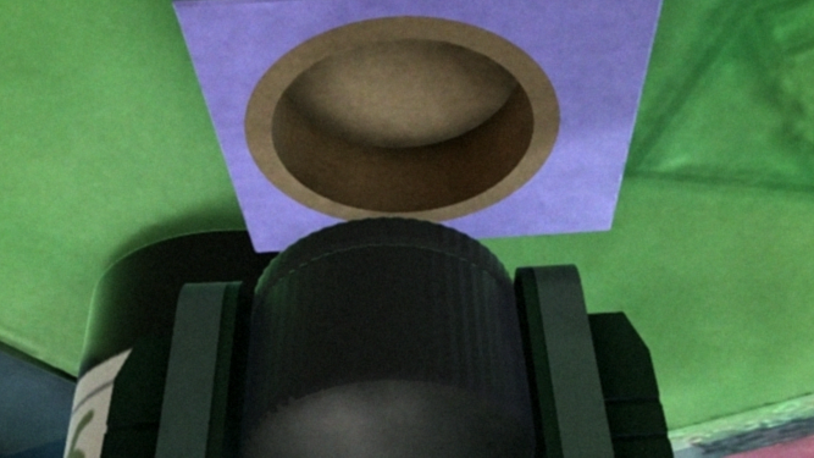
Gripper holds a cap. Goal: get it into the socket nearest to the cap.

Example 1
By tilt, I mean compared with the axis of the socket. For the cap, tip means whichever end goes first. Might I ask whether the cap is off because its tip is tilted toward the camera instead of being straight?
No

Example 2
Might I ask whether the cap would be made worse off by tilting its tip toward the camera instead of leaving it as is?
No

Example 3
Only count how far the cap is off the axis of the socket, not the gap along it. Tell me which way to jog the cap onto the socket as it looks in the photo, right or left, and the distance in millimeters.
Right, 3 millimeters

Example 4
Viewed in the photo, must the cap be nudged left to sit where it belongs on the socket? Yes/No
No
